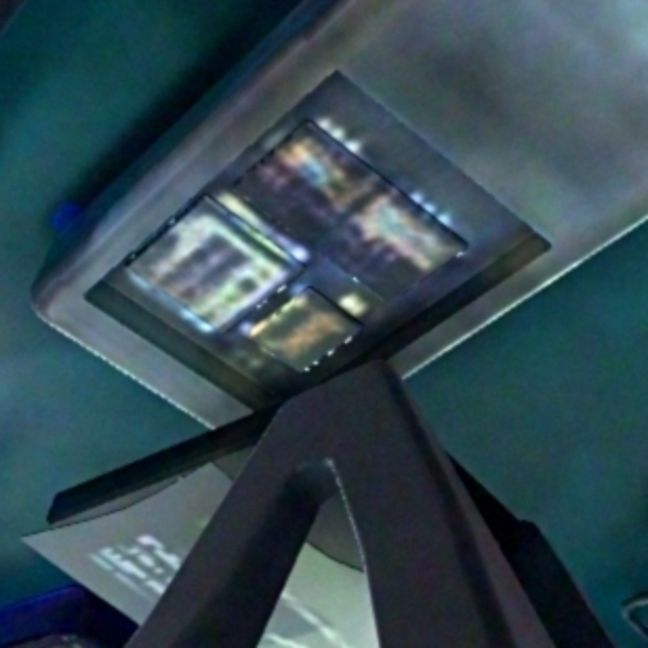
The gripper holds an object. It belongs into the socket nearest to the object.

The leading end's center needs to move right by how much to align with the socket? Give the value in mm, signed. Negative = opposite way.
-4.5
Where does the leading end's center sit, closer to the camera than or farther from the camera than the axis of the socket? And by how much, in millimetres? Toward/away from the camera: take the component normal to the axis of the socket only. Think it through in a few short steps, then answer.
Leading end at [283, 505], socket at [306, 272]
Gap along the axis ≈ 23.0 mm
Pushed straight in, it lands at [314, 375]
Its miss has a component of 97.9 px farther from the camera
Scale that way ≈ 5.0 px/mm
Offset = 97.9 / 5.0 = 19.6 mm
Answer: farther, 19.6 mm
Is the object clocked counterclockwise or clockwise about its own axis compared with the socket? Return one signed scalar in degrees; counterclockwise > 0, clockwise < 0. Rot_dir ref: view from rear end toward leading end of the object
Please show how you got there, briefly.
Across its leading end, its midline runs from [195, 432] to [364, 572]
Matched to the socket, that would run from [178, 441] to [381, 565]
So it's rolled about 11° clockwise
Answer: -11
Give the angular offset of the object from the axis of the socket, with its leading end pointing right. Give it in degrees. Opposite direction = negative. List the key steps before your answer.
Leading end at [283, 505]
10 mm back along its center line: [268, 571]
If it were straight, that would be at [268, 570]
The difference has a component of 0.3 px left
At about 8.02 px/mm, that's 0.3 / 8.02 = 0.0 mm
Its rear end leans asin(0.0 / 10) = 0° that way
Answer: 0
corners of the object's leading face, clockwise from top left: [54, 490], [360, 364], [526, 522], [224, 615]
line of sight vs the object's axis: 56°
